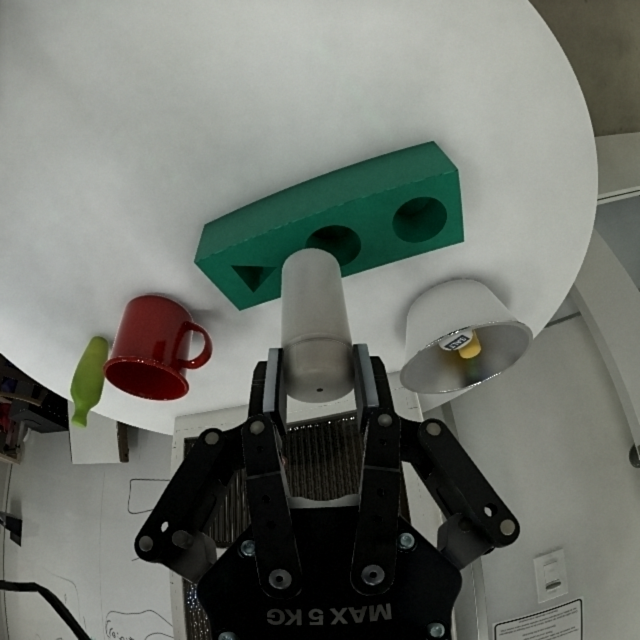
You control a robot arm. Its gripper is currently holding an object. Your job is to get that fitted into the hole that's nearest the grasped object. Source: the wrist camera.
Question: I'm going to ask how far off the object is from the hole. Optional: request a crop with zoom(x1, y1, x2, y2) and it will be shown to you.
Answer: zoom(180, 180, 490, 490)
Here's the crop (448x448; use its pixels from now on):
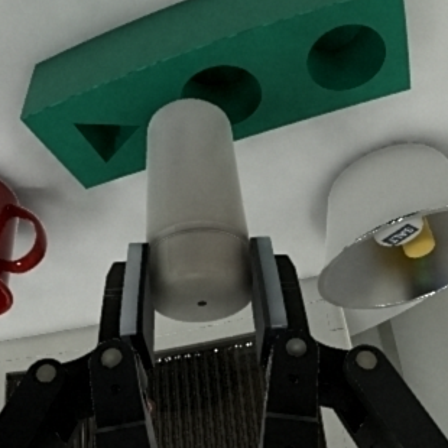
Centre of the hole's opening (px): (221,98)
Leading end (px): (189,129)
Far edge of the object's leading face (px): (193,157)
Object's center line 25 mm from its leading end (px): (191,169)
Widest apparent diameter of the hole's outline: 82 px
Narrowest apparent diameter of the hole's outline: 61 px
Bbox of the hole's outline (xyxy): [180, 65, 261, 127]
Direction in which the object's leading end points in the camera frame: [-0.06, -0.76, 0.65]
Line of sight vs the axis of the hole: 41 degrees
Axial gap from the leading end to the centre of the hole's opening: 20.4 mm
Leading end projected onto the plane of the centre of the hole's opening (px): (186,99)
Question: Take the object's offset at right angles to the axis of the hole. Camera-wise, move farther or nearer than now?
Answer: Farther
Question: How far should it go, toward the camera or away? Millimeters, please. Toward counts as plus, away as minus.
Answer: -1.8 mm
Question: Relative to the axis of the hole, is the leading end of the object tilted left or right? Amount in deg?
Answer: 0 degrees
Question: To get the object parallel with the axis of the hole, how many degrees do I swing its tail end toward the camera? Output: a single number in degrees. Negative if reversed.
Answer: -4
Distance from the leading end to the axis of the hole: 16.6 mm
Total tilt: 4 degrees
